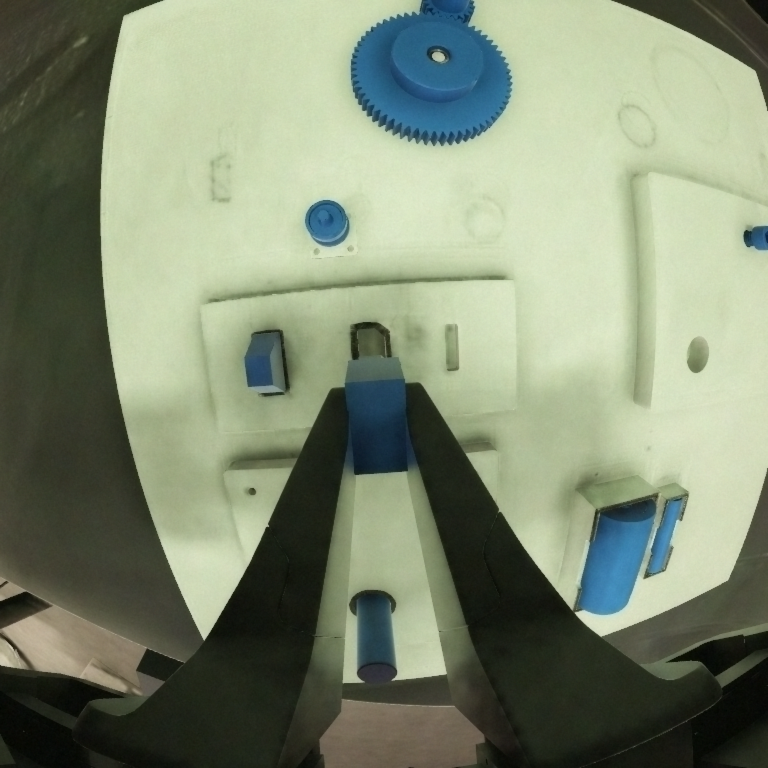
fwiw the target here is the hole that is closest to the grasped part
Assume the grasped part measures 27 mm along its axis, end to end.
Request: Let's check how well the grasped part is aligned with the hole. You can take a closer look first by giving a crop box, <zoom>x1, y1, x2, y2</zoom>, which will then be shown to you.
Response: <zoom>300, 270, 480, 450</zoom>
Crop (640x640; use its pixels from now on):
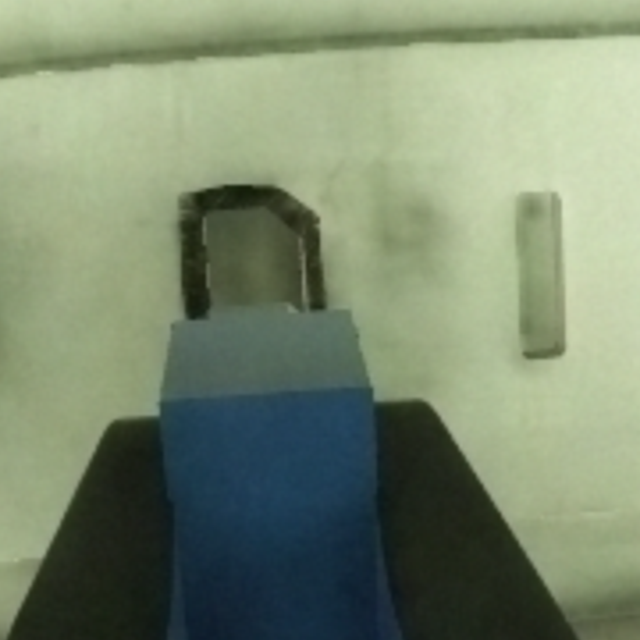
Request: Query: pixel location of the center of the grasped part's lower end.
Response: [269, 410]
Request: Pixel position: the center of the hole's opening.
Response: [258, 299]
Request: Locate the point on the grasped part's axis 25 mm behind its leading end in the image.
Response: [277, 554]
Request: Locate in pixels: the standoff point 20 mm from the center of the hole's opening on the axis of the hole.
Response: [264, 335]
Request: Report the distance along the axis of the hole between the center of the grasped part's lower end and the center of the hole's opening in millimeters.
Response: Unclear when looking along the axis: probably 26 to 40 mm. A look from the side would help.
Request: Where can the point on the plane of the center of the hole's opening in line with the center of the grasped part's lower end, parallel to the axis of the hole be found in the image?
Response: [258, 328]
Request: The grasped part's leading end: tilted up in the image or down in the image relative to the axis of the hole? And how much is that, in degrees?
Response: up, 6°
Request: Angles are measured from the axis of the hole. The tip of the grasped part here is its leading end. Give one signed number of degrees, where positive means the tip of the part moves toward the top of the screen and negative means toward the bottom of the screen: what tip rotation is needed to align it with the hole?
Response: -6
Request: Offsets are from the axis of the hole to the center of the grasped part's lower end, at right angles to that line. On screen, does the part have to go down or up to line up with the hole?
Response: Up
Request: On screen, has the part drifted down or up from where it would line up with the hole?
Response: Down
